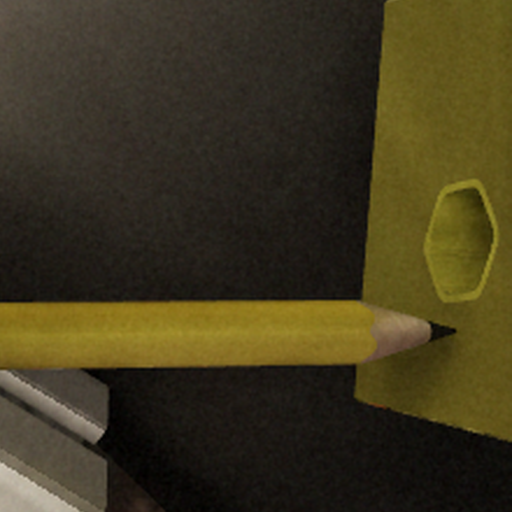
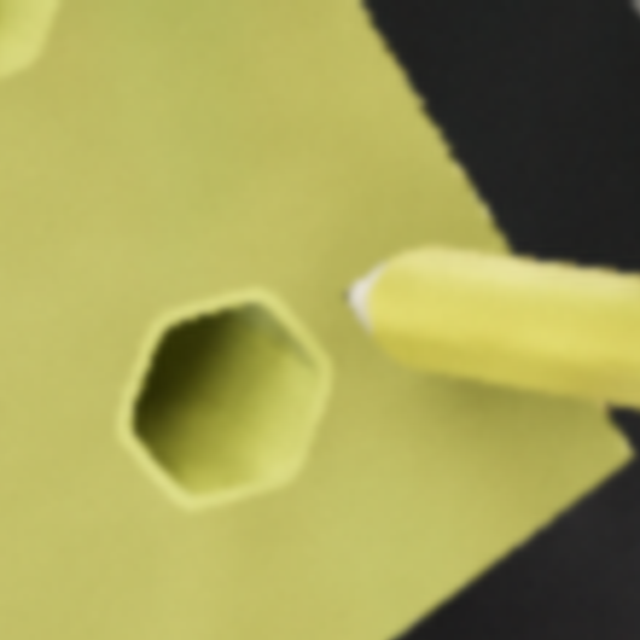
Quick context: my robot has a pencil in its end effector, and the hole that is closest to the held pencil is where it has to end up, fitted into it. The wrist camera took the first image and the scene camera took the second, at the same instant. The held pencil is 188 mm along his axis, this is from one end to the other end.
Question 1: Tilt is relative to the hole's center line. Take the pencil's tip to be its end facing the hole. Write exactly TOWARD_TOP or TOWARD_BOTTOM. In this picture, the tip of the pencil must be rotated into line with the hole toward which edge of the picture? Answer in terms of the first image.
TOWARD_BOTTOM
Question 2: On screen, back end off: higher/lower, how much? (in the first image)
Lower, 4°
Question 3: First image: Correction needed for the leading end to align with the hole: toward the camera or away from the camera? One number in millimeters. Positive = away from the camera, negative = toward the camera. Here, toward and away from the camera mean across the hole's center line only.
+0.6
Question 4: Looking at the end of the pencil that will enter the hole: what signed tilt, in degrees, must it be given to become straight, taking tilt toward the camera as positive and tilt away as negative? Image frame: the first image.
10°
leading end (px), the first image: (454, 331)
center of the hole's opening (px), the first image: (460, 241)
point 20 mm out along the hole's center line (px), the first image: (277, 226)
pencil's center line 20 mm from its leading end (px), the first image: (288, 333)
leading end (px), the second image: (347, 295)
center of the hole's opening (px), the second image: (225, 399)
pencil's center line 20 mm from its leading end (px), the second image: (470, 315)
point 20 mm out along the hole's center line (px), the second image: (356, 484)
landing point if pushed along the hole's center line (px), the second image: (345, 294)
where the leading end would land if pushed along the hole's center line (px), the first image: (457, 331)
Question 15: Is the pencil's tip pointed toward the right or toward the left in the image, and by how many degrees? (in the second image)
Toward the right, 2°
